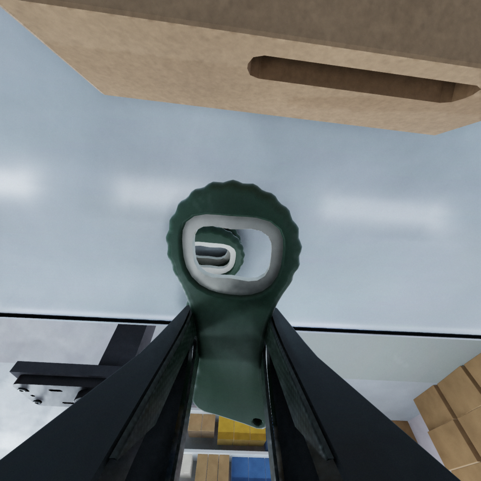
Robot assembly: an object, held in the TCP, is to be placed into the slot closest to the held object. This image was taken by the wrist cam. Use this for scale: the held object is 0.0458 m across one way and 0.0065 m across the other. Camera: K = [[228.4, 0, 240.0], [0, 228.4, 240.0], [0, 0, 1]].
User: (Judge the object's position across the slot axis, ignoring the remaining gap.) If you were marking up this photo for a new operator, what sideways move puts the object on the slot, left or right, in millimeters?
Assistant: Right, 28.6 mm

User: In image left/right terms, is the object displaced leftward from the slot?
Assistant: Yes

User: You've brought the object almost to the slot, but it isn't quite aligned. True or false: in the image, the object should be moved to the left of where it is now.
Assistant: False

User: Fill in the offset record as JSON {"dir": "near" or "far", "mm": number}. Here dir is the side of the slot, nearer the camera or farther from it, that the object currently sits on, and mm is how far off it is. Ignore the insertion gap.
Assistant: {"dir": "far", "mm": 15.5}

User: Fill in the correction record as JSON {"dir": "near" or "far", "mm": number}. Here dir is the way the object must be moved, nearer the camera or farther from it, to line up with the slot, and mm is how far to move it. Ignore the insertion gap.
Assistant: {"dir": "near", "mm": 15.5}

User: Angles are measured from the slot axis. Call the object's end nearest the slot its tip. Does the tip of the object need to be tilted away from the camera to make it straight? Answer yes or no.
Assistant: yes

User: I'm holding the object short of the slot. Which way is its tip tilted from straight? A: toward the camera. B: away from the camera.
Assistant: A

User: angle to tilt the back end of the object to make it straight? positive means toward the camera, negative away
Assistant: +11°
